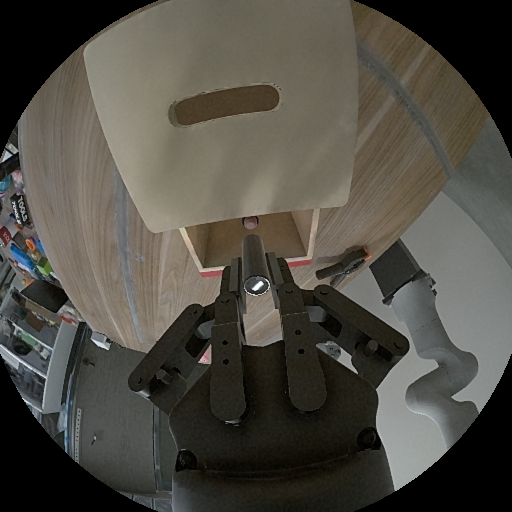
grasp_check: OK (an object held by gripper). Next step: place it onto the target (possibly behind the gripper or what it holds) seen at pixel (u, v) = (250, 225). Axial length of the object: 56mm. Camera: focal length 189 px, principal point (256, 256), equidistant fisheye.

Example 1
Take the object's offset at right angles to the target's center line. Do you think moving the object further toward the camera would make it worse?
No
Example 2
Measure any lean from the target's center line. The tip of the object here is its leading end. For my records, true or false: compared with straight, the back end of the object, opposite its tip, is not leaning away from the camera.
True
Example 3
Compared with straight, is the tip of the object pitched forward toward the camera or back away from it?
The tip is pitched back away from the camera.
